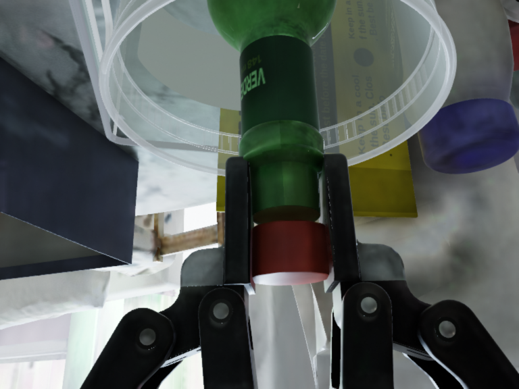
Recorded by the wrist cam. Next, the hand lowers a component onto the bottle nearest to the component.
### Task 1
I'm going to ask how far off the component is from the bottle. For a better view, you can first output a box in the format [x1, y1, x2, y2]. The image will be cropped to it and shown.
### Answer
[240, 170, 370, 300]
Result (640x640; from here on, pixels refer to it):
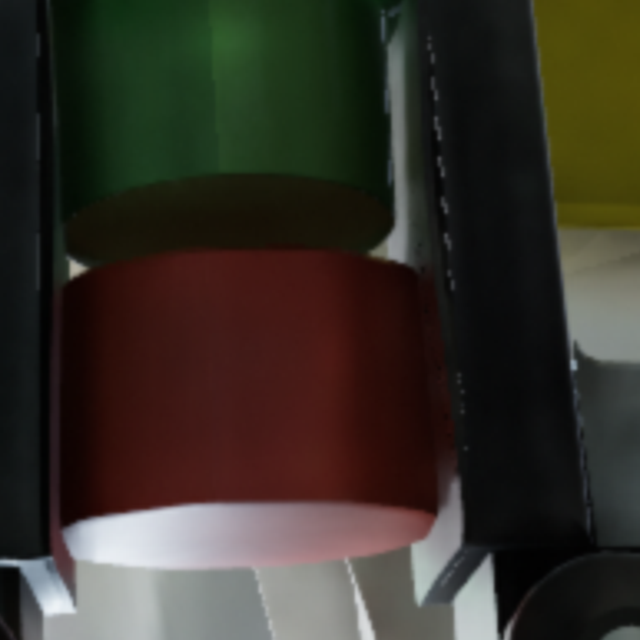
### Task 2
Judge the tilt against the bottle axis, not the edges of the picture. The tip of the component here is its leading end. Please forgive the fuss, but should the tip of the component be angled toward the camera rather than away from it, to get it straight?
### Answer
No
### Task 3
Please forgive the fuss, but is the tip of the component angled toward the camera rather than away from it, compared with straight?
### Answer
Yes
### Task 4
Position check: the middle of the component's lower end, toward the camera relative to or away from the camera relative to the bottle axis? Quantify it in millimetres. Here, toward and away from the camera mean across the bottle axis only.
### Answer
away, 3.8 mm
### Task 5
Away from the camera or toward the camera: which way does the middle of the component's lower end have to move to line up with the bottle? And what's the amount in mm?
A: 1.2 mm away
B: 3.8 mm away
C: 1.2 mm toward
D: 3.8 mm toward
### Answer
D
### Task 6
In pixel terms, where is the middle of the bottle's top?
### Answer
(224, 235)
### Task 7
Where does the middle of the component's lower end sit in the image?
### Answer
(234, 299)
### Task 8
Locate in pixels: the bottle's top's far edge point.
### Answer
(227, 288)
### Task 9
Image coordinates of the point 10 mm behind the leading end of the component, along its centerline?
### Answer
(243, 464)
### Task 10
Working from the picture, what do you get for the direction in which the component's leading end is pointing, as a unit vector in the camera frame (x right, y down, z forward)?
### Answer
[-0.03, -0.94, 0.35]
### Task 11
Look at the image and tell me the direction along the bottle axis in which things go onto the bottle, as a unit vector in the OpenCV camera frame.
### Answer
[-0.03, -0.93, 0.38]
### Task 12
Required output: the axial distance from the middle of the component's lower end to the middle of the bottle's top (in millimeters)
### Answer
2.8 mm
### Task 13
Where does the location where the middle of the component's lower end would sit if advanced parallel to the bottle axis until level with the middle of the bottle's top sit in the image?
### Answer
(232, 255)
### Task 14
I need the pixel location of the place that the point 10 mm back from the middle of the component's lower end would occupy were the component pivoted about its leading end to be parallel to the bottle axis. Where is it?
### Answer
(244, 462)
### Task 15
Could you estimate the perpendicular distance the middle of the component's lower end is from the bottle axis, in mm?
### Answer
3.8 mm
